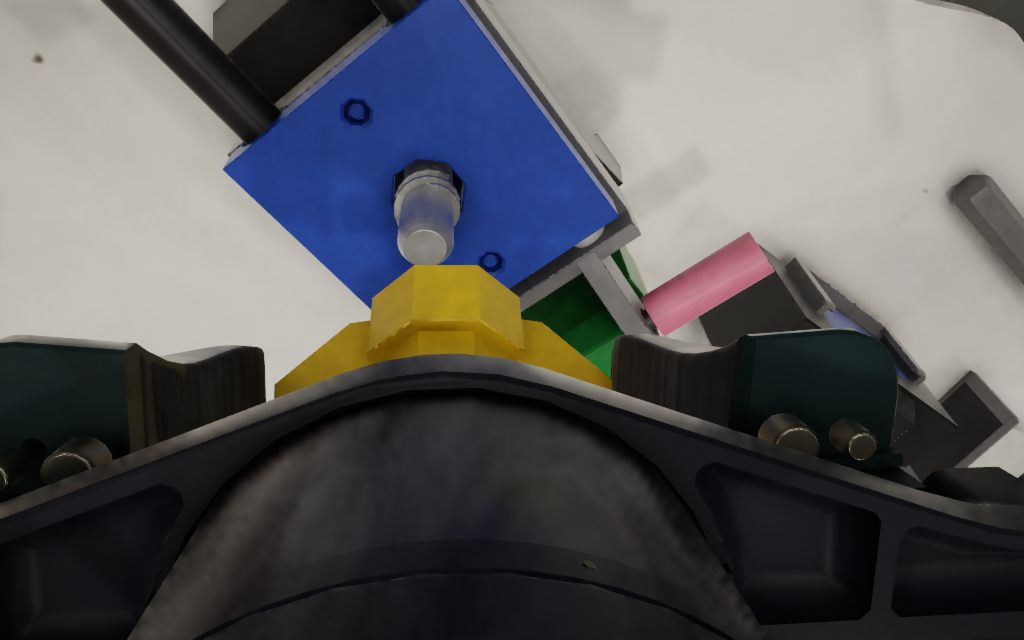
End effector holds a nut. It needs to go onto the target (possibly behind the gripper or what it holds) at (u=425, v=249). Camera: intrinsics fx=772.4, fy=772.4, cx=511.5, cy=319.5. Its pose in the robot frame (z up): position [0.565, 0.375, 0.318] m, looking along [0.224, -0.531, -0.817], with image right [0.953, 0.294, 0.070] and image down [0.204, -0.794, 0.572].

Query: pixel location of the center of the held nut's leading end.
(446, 317)
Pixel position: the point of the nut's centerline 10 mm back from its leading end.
(446, 347)
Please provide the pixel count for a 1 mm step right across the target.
3.6
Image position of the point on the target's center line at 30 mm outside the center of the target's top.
(422, 309)
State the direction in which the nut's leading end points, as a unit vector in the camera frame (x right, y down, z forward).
[-0.06, -0.71, 0.71]
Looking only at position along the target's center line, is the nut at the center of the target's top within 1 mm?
No
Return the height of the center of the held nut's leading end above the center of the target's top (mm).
37.0
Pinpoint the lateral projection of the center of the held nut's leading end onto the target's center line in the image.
(422, 325)
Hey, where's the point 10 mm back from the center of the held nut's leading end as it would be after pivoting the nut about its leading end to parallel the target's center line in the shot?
(446, 342)
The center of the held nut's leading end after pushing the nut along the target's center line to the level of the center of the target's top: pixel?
(446, 241)
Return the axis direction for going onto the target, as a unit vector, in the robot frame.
[0.00, 0.00, -1.00]
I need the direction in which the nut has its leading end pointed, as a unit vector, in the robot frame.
[-0.04, 0.17, -0.98]
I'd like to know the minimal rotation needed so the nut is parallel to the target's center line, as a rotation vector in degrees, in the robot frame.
[-10, -3, 0]
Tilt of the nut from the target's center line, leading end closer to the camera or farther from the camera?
Closer
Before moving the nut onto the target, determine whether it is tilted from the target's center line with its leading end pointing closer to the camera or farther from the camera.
Closer
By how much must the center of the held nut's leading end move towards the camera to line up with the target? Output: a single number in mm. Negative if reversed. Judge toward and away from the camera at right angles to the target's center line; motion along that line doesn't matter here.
-2.7
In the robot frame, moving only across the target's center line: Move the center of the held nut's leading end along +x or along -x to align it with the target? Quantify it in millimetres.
5.1 mm -x
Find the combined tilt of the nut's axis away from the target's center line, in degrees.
10.0
